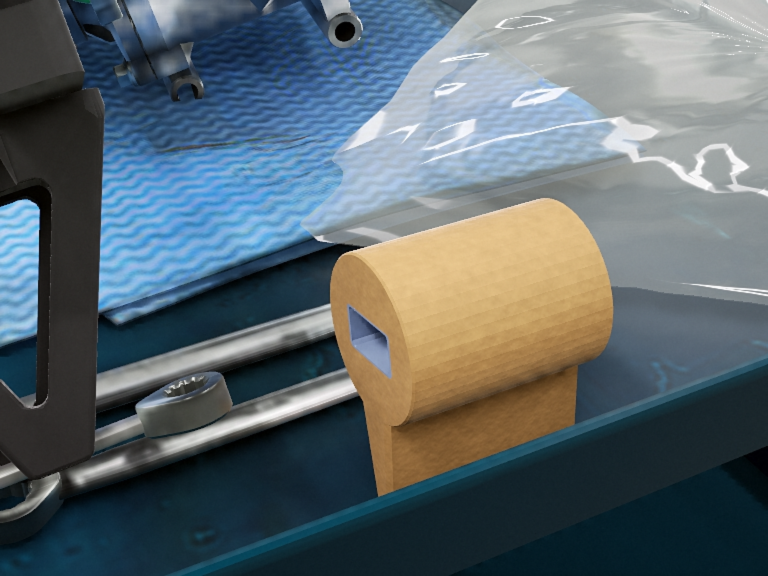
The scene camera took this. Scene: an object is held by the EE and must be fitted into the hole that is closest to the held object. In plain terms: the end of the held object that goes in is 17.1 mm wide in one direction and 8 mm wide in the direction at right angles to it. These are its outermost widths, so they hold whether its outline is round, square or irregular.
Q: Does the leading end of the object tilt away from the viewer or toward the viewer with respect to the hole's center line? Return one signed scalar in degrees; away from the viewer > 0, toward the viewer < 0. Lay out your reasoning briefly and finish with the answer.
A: If it were straight, the object would be seen about 75° from end-on
It's seen about 84° from end-on
Its tail end leans 84 - 75 = 9° away from the viewer, so its leading end points toward the viewer
So: -9

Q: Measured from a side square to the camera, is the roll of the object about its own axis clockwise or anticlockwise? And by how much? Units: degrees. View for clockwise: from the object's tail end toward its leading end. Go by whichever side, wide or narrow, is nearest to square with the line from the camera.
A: clockwise, 17 degrees

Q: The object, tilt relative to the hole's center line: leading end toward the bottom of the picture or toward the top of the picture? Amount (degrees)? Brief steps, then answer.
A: Leading end at (227, 388)
20 mm back along its center line: (143, 421)
If it were straight, that would be at (142, 415)
The difference has a component of 6.3 px toward the bottom of the picture
At about 4.53 px/mm, that's 6.3 / 4.53 = 1.4 mm
Its tail end leans asin(1.4 / 20) = 4° that way, so its leading end points toward the top of the picture
So: up, 4 degrees

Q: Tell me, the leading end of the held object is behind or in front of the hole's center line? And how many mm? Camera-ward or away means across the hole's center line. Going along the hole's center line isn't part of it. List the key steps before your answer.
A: Leading end at (227, 388), hole at (368, 340)
Gap along the axis ≈ 35.5 mm
Pushed straight in, it lands at (366, 345)
Its miss has a component of 3.2 px away from the viewer
Scale that way ≈ 1.55 px/mm
Offset = 3.2 / 1.55 = 2.1 mm
So: behind, 2.1 mm

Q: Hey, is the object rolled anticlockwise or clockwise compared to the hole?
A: anticlockwise

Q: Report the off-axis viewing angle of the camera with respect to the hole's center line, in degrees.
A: 69 degrees

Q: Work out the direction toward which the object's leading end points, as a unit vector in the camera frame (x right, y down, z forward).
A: [0.90, -0.35, 0.25]

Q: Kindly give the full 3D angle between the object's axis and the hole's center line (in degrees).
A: 9 degrees
